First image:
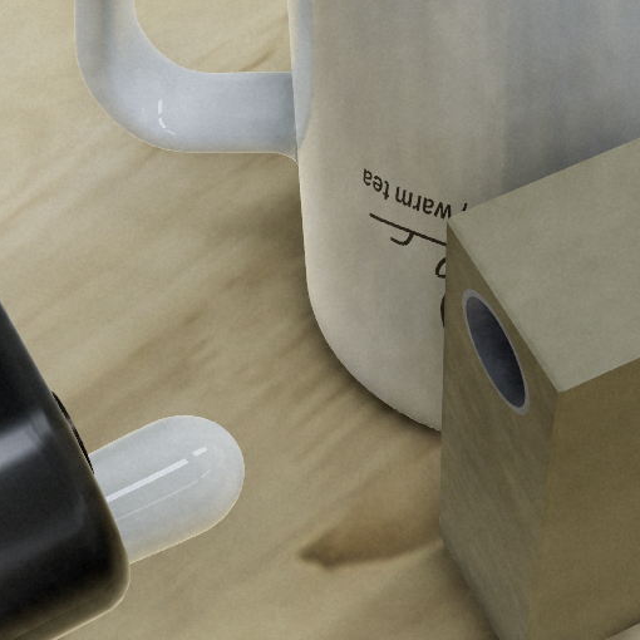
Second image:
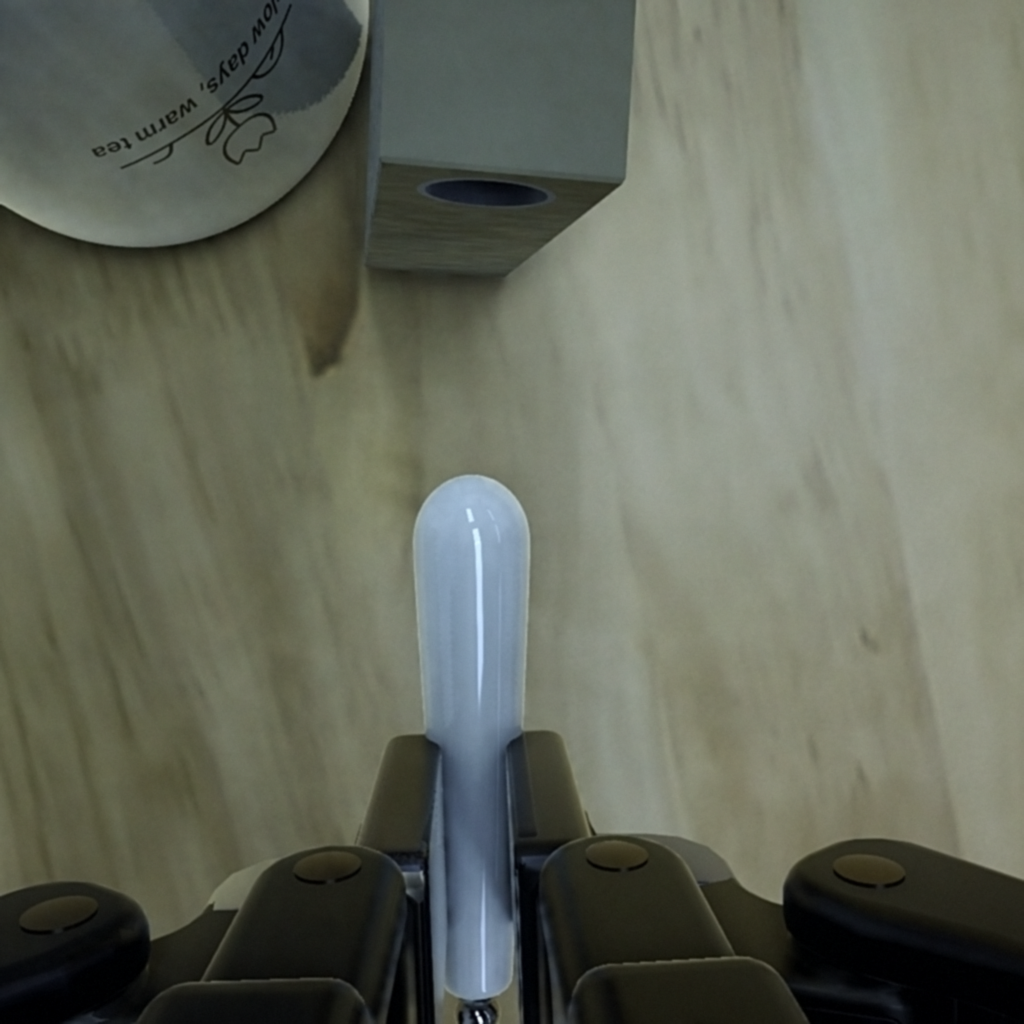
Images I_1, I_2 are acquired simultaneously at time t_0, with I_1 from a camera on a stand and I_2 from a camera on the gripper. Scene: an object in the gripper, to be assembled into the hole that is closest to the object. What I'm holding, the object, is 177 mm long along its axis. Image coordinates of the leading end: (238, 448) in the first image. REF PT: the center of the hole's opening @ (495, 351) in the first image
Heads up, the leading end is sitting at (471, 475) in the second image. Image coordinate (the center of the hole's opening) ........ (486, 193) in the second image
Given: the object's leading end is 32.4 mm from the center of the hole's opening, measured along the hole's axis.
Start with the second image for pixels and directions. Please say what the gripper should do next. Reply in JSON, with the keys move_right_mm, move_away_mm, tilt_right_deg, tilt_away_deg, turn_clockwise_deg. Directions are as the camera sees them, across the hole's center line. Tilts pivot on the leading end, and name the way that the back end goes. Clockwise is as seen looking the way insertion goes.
{"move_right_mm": 0.3, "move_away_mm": 2.4, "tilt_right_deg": -3, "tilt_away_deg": 3, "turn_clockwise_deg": 0}
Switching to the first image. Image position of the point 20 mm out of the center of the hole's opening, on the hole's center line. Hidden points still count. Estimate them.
(340, 419)
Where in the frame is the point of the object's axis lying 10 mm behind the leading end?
(158, 485)
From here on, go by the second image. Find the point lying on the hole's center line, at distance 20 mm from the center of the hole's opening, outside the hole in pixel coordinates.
(478, 368)
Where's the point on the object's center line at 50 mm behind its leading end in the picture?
(476, 896)
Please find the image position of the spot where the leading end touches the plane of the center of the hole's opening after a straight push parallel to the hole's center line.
(484, 189)
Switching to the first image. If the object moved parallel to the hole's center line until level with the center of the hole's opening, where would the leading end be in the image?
(493, 337)
